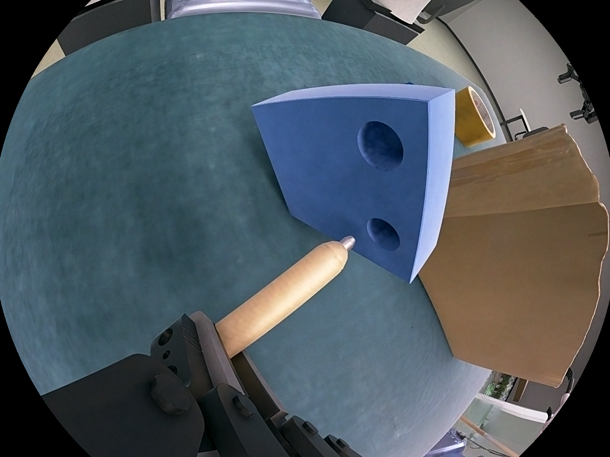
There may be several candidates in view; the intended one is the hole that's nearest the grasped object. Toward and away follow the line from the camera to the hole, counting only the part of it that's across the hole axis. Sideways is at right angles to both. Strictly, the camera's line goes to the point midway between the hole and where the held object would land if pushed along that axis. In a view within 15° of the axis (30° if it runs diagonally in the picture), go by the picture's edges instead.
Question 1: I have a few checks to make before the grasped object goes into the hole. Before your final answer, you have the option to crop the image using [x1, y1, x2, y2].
[270, 150, 470, 350]
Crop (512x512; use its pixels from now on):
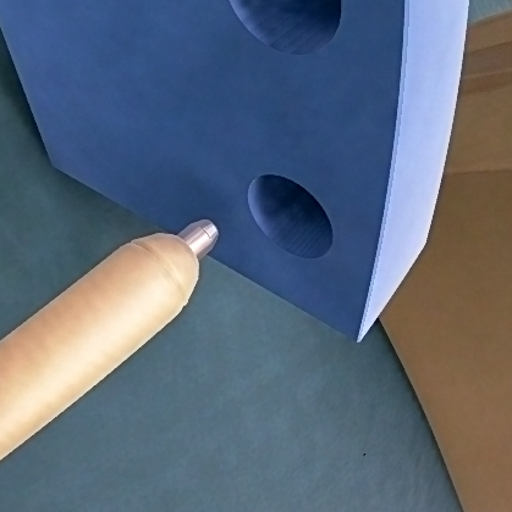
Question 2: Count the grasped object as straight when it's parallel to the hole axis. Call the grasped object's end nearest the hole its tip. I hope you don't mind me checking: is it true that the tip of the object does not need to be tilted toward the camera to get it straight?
Yes
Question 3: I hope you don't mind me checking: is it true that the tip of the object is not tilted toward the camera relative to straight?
No
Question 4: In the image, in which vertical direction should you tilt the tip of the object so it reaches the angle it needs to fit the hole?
Up
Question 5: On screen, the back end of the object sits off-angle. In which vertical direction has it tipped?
Up
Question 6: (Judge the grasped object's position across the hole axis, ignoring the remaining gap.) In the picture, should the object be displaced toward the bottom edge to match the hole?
Yes
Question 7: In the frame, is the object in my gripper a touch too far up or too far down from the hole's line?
up
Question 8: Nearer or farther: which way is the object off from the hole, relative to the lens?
Farther
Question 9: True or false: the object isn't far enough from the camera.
False
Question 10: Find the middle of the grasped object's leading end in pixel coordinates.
[212, 227]
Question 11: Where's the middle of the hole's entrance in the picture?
[288, 218]
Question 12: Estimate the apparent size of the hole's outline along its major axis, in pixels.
103 px
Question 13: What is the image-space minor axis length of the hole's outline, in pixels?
60 px
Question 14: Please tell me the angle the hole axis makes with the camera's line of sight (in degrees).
54 deg
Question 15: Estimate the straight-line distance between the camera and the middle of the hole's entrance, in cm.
8.2 cm
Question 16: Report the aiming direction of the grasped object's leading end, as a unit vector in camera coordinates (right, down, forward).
[0.76, -0.57, 0.30]
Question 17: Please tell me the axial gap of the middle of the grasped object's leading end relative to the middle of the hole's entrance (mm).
6.5 mm
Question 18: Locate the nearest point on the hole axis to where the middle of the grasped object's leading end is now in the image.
[263, 245]
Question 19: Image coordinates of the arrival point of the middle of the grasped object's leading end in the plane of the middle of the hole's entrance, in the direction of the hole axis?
[237, 202]
